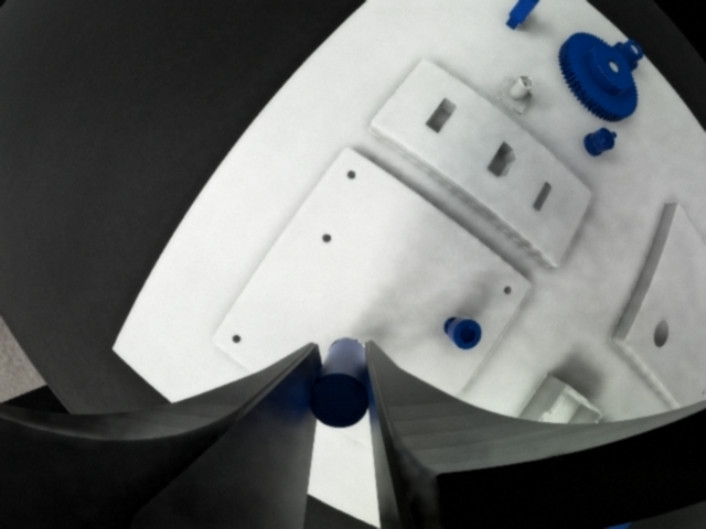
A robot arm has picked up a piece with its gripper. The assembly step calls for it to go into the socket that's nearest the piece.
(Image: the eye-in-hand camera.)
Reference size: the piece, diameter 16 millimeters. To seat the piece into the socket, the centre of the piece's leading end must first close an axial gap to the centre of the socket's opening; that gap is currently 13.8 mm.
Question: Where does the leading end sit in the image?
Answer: [347, 357]

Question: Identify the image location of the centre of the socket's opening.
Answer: [347, 356]

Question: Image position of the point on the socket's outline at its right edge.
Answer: [367, 355]

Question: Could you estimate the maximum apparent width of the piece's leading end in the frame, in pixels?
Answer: 40 px

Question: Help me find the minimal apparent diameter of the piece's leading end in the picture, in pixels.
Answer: 38 px

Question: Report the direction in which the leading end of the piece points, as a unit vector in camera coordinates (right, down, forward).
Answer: [0.03, 0.03, 1.00]

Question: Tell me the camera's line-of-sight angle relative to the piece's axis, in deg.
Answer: 14 degrees

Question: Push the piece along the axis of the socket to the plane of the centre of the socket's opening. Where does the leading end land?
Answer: [347, 349]

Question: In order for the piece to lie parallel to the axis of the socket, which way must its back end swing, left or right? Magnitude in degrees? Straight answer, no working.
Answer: Right, 3 degrees

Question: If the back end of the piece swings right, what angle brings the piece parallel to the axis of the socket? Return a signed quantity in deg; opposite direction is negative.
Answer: 3

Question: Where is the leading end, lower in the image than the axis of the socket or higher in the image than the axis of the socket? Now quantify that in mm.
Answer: Higher, 3.1 mm

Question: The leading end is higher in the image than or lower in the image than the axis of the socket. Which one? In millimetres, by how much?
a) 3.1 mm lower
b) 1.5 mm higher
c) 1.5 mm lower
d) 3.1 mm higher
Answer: d

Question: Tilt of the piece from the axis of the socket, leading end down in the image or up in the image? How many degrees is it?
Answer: Down, 1 degree
